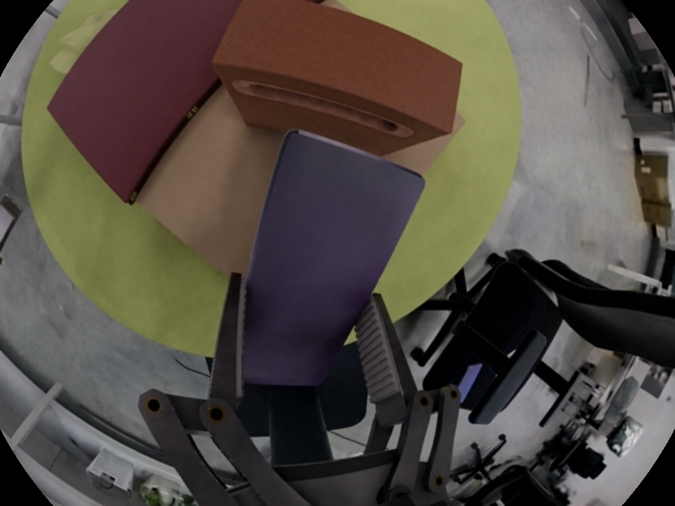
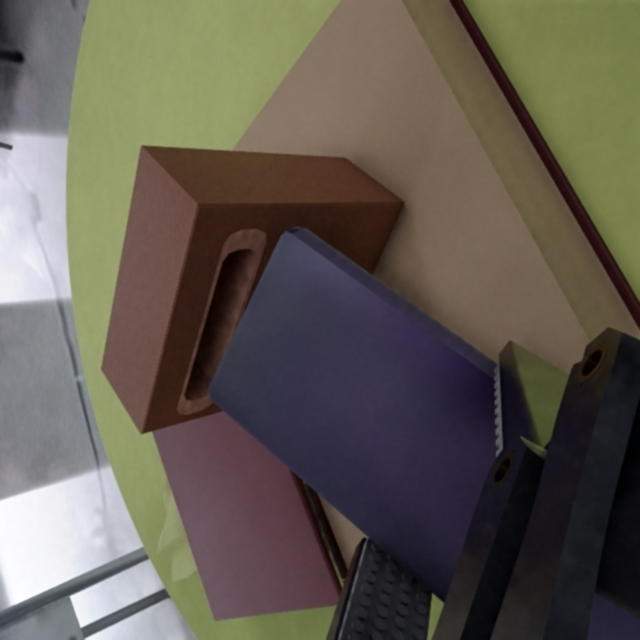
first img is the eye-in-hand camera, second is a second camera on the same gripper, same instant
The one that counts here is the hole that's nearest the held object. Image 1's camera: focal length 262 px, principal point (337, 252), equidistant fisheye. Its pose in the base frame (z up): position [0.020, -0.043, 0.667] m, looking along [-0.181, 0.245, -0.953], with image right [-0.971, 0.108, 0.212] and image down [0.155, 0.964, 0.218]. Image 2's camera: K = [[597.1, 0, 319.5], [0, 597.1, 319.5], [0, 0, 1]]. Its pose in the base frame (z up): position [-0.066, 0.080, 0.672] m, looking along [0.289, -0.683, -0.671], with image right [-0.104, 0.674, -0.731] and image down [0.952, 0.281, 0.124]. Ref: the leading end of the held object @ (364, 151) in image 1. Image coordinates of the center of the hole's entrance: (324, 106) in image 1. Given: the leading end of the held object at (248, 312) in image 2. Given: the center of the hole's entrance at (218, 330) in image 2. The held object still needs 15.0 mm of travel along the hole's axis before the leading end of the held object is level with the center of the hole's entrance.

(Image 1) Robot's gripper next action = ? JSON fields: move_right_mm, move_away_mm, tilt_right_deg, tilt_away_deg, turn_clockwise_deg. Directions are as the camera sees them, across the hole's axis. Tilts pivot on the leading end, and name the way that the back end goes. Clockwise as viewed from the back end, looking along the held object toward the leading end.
{"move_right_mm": -20.1, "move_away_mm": 1.1, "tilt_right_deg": 6, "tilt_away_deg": -16, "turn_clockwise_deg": -8}
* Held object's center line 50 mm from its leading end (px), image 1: (323, 256)
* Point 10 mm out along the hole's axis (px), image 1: (318, 127)
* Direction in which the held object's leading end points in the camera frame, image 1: [0.34, -0.84, -0.42]
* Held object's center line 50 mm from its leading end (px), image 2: (380, 416)
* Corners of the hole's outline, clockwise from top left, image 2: (225, 250), (260, 248), (213, 395), (181, 403)
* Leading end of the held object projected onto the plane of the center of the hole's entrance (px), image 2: (222, 283)
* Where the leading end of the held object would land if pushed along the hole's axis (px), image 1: (373, 117)
